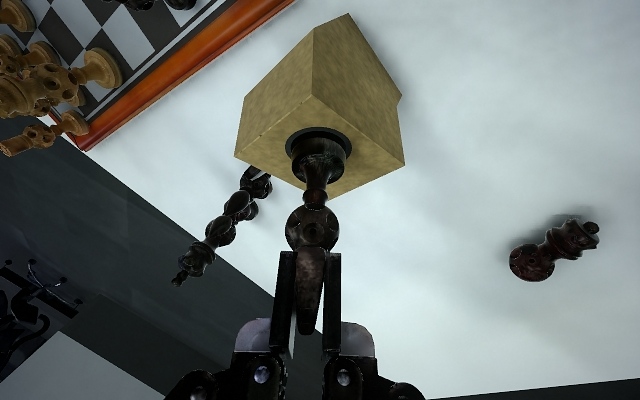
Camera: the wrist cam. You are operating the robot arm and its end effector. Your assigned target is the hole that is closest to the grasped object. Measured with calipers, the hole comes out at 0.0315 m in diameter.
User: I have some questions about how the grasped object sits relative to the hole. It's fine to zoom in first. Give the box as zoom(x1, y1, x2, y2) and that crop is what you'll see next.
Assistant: zoom(140, 0, 490, 350)
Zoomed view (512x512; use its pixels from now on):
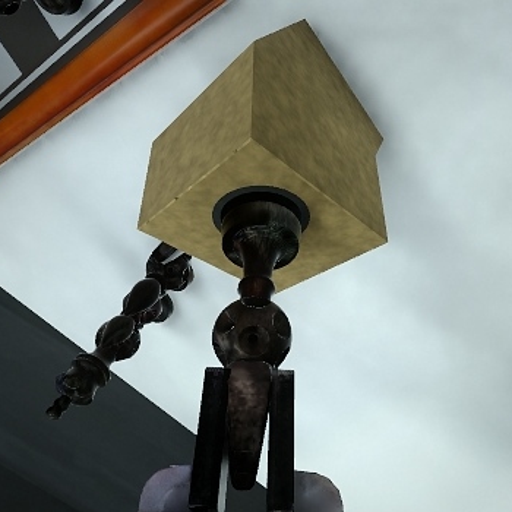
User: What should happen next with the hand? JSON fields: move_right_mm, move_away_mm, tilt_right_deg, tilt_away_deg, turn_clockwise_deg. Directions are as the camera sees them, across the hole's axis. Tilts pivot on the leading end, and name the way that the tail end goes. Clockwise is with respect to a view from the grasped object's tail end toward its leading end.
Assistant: {"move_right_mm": -0.1, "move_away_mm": 1.5, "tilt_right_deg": 1, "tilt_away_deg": 8, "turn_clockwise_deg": 0}
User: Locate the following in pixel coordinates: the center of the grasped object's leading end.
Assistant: [261, 229]
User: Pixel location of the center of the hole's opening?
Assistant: [261, 218]
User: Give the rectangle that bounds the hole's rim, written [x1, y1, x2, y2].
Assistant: [220, 191, 301, 242]
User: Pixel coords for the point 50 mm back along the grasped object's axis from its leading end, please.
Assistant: [255, 345]
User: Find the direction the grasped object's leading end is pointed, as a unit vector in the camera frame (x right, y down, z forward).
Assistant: [0.03, -0.80, 0.59]
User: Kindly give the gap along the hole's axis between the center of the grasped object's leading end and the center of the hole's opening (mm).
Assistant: 6.2 mm
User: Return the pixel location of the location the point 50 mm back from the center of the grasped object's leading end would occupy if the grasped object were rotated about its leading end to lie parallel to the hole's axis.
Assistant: [259, 354]
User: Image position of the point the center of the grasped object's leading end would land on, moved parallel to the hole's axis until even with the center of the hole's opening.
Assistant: [261, 216]
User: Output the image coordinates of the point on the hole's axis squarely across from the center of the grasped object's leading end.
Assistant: [260, 231]
